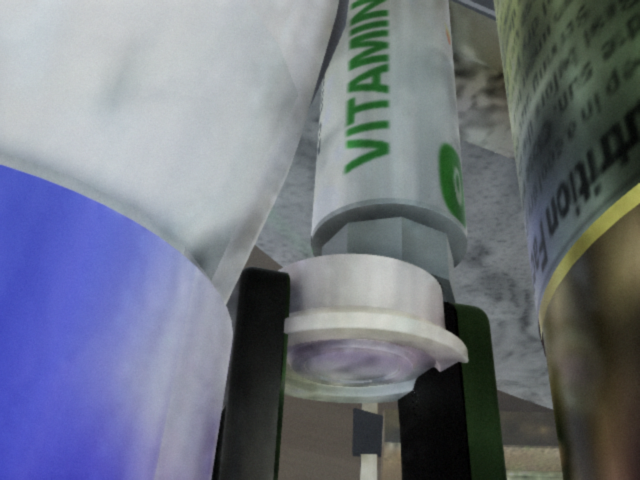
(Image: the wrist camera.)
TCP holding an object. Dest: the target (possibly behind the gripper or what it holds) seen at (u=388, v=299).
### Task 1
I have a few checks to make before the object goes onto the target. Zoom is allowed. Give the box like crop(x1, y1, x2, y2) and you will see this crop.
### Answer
crop(180, 120, 510, 450)
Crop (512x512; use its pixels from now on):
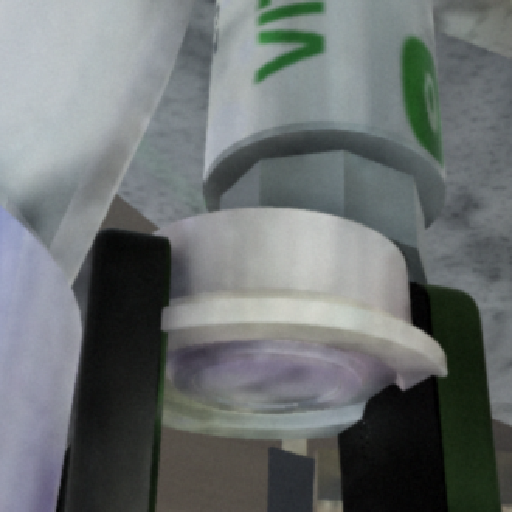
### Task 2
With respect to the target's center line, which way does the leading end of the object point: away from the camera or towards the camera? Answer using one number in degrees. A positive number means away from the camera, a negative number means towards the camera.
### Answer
-3
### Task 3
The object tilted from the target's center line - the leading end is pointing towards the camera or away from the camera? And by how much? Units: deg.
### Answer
Towards, 3°
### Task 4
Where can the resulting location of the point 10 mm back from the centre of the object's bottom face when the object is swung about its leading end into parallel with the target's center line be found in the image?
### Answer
(264, 358)
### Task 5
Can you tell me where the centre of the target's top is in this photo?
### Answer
(323, 278)
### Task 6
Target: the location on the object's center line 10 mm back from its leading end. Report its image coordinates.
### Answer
(267, 360)
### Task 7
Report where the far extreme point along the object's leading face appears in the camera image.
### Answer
(269, 323)
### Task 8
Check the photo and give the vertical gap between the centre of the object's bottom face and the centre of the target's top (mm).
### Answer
2.9 mm
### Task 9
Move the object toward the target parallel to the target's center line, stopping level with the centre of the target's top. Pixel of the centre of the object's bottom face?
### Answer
(267, 245)
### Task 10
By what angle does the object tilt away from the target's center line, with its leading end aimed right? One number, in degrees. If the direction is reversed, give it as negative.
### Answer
-1
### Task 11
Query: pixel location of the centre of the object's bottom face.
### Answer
(267, 269)
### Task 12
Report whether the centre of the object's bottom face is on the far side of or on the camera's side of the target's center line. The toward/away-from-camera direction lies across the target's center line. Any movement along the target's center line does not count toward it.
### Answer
Camera's side
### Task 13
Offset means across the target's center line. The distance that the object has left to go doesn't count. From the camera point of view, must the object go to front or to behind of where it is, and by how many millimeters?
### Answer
To behind, 7.1 mm
